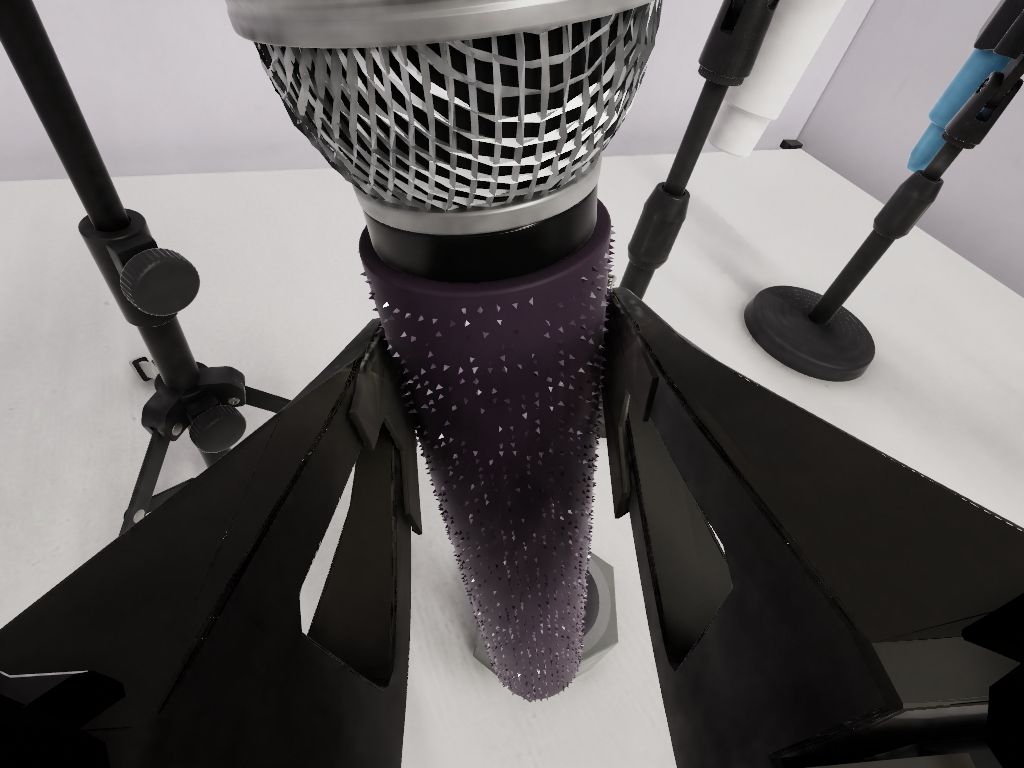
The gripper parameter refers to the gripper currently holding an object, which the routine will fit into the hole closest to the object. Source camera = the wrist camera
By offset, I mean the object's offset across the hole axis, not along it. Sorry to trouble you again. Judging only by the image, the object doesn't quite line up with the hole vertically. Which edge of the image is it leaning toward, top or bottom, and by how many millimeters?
Bottom, 26 mm

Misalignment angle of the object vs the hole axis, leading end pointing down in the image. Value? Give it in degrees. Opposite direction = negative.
5

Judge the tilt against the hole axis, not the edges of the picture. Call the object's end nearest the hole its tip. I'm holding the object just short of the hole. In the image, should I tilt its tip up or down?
Up

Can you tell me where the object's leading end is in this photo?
[535, 650]

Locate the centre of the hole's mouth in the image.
[553, 594]

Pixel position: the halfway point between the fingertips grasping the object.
[497, 328]

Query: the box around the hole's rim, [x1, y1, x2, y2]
[506, 548, 599, 645]

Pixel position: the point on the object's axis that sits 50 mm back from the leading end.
[528, 594]

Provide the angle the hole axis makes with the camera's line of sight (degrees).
24°

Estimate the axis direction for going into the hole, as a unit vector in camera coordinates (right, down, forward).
[-0.16, 0.66, 0.73]

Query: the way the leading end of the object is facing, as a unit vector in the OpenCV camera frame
[0.08, 0.72, 0.69]

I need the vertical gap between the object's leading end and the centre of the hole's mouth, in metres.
0.008 m

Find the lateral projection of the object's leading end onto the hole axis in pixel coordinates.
[557, 587]

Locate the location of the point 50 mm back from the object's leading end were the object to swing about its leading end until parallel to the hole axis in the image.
[565, 606]
